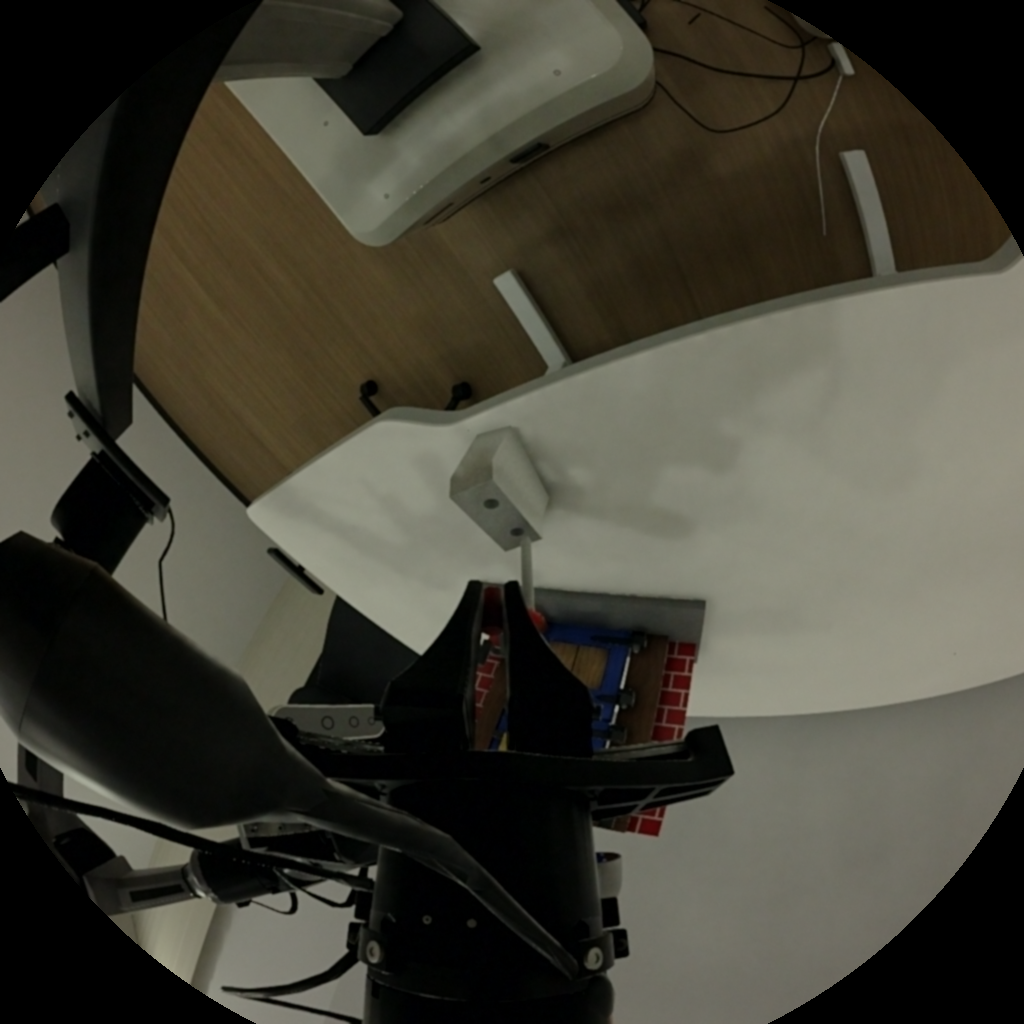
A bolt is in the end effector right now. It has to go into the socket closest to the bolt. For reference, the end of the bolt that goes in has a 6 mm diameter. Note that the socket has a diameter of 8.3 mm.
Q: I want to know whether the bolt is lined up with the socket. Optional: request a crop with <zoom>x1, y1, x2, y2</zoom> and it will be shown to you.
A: <zoom>480, 500, 580, 600</zoom>
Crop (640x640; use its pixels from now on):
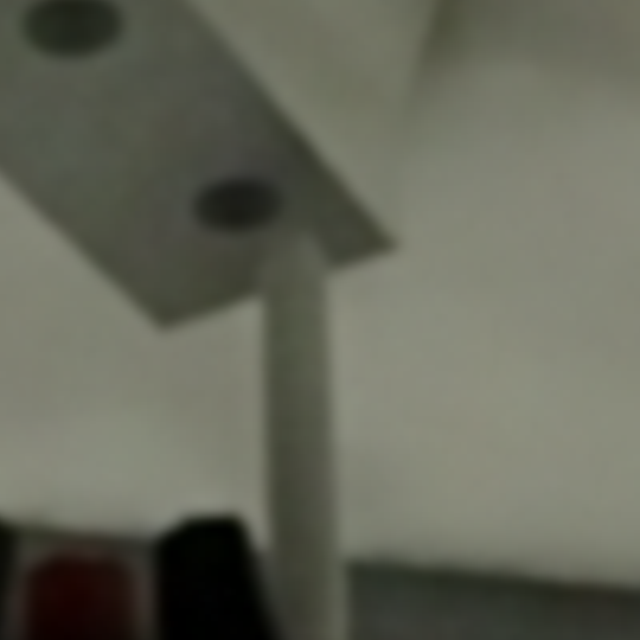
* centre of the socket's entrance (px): [238, 205]
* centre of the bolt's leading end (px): [292, 235]
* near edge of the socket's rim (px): [235, 178]
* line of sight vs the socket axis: 54°
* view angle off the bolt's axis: 48°
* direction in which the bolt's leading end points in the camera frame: [0.00, -0.70, 0.72]
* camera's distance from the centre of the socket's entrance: 22.6 cm
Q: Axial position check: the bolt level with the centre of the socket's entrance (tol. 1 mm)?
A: no
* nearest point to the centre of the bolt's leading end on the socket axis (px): [242, 257]
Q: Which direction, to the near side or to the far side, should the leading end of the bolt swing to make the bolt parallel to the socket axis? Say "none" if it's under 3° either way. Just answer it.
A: near side
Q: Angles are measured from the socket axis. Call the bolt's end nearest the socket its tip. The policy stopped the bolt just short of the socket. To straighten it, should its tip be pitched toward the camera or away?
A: Its tip should be pitched toward the camera.
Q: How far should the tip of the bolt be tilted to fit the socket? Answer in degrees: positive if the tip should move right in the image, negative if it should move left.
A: -3°
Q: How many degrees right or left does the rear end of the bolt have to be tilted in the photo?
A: 3° right.
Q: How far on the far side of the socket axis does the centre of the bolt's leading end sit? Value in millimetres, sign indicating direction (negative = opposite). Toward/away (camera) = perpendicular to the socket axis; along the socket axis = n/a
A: -2.6
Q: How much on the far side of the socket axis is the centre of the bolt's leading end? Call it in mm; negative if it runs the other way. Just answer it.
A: -2.6
